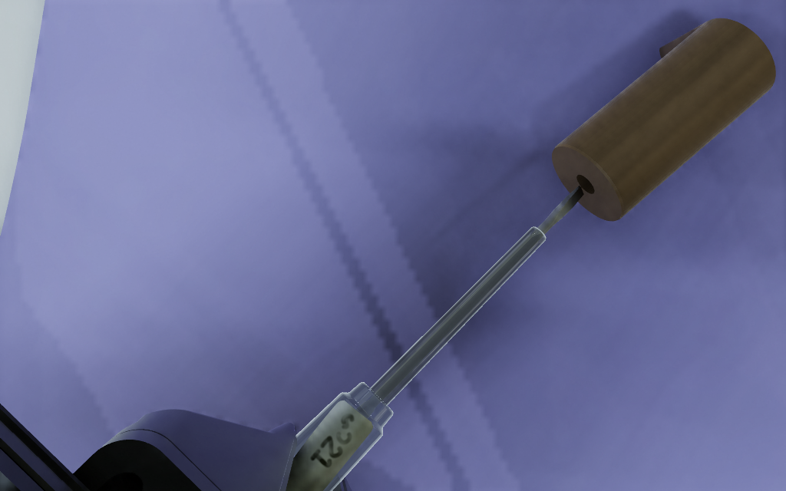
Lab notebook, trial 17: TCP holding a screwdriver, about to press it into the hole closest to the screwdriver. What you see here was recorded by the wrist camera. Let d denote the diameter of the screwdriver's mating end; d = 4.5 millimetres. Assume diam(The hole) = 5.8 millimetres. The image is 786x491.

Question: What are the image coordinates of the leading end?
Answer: (581, 189)
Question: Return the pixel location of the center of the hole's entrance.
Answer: (585, 184)
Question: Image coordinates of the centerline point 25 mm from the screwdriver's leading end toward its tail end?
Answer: (507, 265)
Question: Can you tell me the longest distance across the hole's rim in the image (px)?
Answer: 25 px
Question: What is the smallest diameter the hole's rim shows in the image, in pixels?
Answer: 10 px
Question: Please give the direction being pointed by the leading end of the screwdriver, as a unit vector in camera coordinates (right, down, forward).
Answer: [0.71, -0.69, 0.16]
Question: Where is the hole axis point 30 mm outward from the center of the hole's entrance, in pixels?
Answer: (490, 264)
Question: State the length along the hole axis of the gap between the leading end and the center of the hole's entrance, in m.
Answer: 0.0031 m
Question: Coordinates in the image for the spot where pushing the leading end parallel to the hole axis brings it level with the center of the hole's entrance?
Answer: (591, 181)
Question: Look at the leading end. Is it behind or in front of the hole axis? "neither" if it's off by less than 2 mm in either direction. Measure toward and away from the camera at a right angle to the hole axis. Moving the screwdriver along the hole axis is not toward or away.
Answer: In front
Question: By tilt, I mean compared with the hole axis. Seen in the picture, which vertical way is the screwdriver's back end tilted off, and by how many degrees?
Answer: Down, 5°
